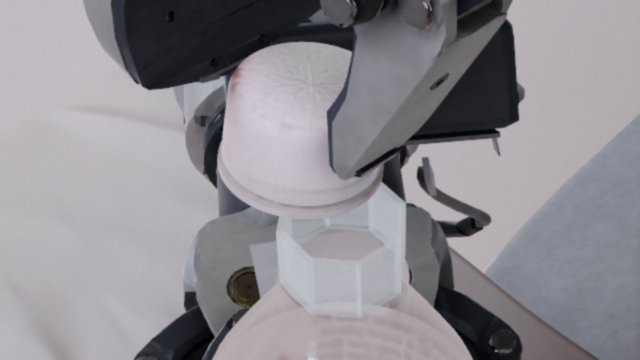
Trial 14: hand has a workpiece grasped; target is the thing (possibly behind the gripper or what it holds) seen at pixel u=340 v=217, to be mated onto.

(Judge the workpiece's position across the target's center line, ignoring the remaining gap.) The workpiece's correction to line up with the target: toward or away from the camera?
Toward

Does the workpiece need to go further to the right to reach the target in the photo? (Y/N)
Y

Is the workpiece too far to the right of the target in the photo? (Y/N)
N

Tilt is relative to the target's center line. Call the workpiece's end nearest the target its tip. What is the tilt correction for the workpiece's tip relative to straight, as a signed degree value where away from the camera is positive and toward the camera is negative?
+6°

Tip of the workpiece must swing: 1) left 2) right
2

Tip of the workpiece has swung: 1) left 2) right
1

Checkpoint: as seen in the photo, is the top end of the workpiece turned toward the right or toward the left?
right
